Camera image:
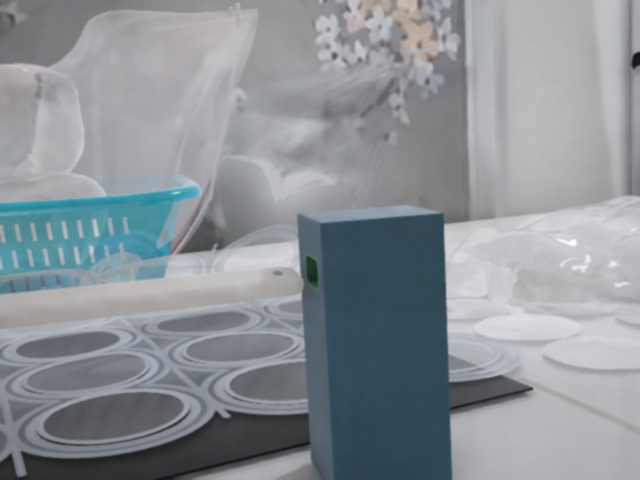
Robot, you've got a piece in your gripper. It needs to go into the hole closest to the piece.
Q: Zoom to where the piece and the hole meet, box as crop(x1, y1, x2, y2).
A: crop(170, 190, 350, 370)
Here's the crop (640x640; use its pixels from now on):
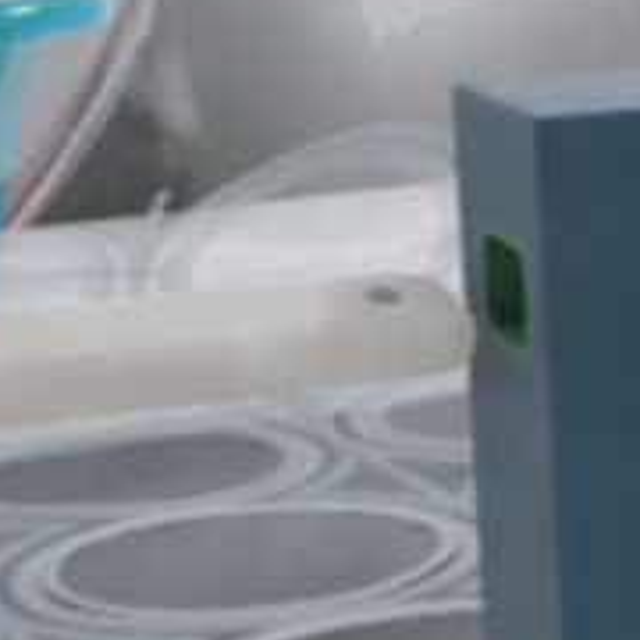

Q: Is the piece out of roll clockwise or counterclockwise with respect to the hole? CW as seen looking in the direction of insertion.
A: clockwise

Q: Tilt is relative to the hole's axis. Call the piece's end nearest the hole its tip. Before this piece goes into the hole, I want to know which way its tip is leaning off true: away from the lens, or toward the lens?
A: Away from the lens

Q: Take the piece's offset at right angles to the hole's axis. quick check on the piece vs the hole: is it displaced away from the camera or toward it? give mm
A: away from the camera, 2.6 mm

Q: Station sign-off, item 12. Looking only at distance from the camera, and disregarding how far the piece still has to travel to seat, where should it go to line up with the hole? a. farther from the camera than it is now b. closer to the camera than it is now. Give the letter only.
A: b

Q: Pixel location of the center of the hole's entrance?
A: (504, 289)

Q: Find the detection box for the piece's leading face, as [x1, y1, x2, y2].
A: [437, 274, 483, 364]

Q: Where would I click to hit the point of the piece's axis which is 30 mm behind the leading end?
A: (111, 357)

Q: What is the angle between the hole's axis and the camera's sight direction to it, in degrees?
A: 77 degrees

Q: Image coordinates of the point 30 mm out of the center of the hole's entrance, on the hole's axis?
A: (146, 324)

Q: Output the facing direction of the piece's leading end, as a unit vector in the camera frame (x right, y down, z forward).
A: [0.92, -0.08, 0.38]

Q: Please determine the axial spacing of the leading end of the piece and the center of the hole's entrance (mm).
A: 3.5 mm

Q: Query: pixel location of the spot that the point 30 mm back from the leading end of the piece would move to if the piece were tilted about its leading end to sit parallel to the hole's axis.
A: (102, 354)

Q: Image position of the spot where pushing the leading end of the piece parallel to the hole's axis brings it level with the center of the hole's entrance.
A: (500, 315)

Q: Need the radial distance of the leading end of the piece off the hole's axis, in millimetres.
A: 3.4 mm
